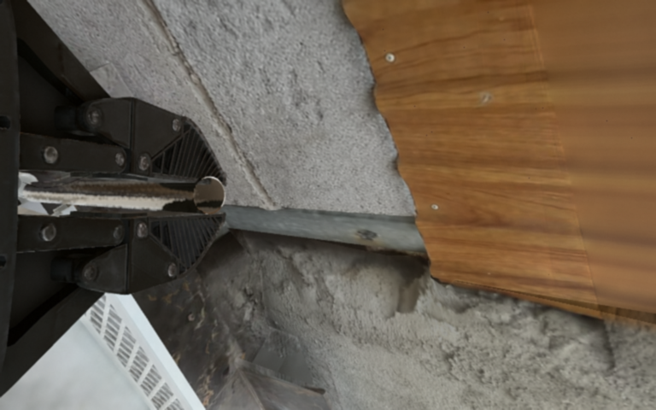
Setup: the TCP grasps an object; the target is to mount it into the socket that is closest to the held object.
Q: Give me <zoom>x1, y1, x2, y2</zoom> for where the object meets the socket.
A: <zoom>0, 140, 100, 240</zoom>
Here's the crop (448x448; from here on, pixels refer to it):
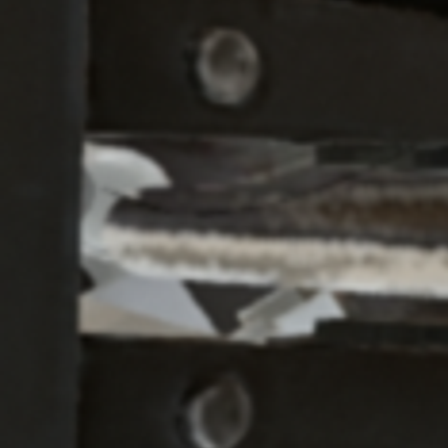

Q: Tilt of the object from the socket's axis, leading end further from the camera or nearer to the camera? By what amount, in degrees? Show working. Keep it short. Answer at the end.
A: If it were straight, the object would be seen about 24° from end-on
It's seen about 15° from end-on
Its rear end leans 24 - 15 = 9° nearer to the camera, so its leading end points further from the camera
=> further, 9°

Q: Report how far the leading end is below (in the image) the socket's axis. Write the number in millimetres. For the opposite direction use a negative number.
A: 3.4

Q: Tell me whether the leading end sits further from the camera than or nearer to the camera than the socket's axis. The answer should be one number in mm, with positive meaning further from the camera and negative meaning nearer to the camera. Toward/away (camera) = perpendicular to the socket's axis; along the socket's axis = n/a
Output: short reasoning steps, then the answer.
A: Leading end at [156, 231], socket at [113, 203]
Gap along the axis ≈ 29.4 mm
Pushed straight in, it lands at [78, 216]
Its miss has a component of 30.6 px nearer to the camera
Scale that way ≈ 6.33 px/mm
Offset = 30.6 / 6.33 = 4.8 mm
=> -4.8

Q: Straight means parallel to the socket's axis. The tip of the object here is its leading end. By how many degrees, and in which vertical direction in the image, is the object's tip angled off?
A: 3° down

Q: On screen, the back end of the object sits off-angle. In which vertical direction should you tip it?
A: Down

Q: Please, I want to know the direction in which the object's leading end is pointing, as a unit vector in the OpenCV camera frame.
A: [-0.76, -0.03, 0.65]

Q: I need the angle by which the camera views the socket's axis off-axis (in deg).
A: 23°

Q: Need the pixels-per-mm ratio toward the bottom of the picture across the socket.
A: 5.5
